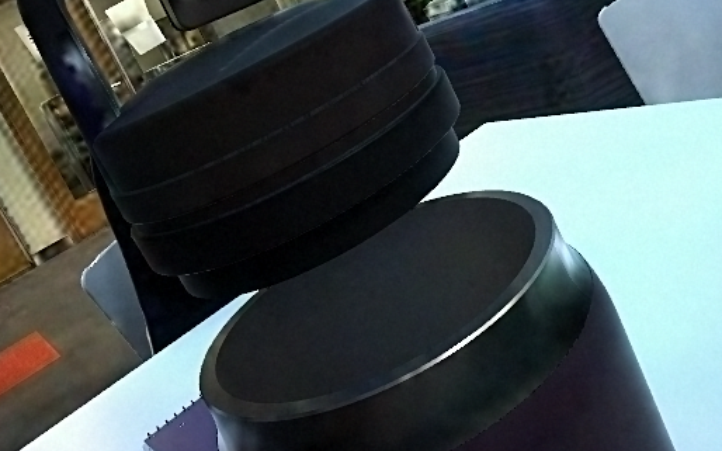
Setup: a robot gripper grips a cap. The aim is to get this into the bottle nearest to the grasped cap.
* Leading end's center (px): (321,205)
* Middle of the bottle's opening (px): (373,284)
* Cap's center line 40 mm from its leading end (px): (237,49)
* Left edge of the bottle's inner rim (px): (215,367)
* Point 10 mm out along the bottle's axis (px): (352,243)
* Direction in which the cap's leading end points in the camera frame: [0.44, 0.87, 0.23]
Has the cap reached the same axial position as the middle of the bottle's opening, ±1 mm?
No
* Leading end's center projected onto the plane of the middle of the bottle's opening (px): (346,255)
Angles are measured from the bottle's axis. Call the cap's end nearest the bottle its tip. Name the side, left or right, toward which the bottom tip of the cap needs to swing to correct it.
left
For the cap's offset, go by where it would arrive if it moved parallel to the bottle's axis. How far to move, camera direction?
23.4 mm toward the camera.
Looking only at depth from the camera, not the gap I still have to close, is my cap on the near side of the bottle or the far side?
It's on the far side.
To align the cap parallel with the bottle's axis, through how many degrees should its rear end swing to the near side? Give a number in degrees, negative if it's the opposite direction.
-1
